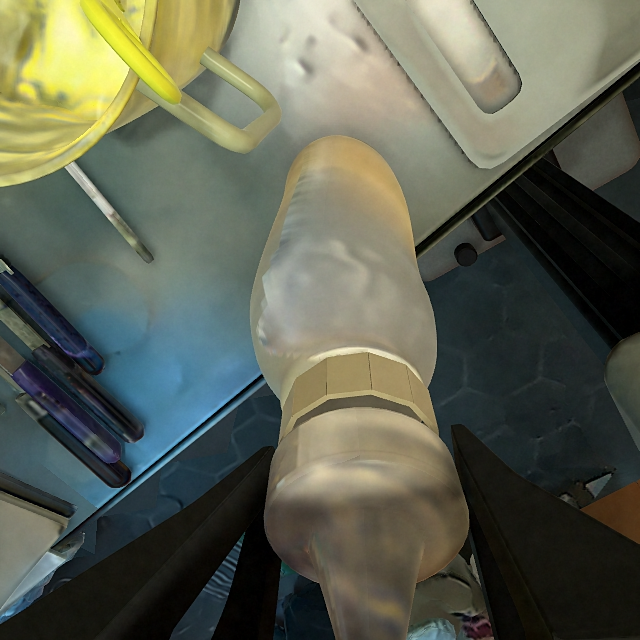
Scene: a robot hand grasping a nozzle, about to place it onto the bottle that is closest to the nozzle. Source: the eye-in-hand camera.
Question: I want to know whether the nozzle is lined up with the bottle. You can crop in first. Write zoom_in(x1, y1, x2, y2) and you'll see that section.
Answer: zoom_in(220, 290, 570, 640)
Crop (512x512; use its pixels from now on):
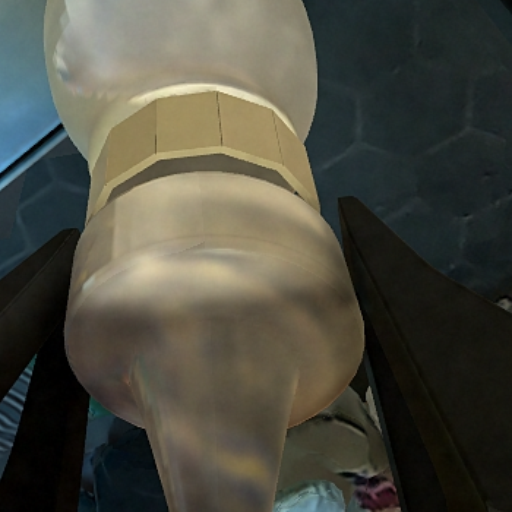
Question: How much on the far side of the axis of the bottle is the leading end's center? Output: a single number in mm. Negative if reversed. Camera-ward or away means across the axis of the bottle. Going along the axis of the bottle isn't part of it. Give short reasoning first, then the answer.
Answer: Leading end at [206, 267], bottle at [204, 239]
Gap along the axis ≈ 2.4 mm
Pushed straight on, it lands at [205, 256]
Its miss has a component of 17.3 px away from the camera
Scale that way ≈ 4.3 px/mm
Offset = 17.3 / 4.3 = 4.0 mm
=> 4.0
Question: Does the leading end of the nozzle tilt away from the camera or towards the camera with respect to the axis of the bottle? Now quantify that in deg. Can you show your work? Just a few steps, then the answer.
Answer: If it were straight, the nozzle would be seen about 48° from end-on
It's seen about 48° from end-on
Its back end leans 48 - 48 = 0°
=> 0 degrees
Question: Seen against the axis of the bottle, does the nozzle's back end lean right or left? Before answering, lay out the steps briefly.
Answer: Leading end at [206, 267]
30 mm back along its center line: [203, 445]
If it were straight, that would be at [217, 447]
The difference has a component of 13.6 px left
At about 7.73 px/mm, that's 13.6 / 7.73 = 1.8 mm
Its back end leans asin(1.8 / 30) = 3° that way, so its leading end points right
=> Left
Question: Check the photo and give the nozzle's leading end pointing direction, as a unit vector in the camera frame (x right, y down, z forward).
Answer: [0.08, -0.51, 0.86]
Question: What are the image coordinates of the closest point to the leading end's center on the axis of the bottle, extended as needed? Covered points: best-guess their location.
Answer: [204, 250]
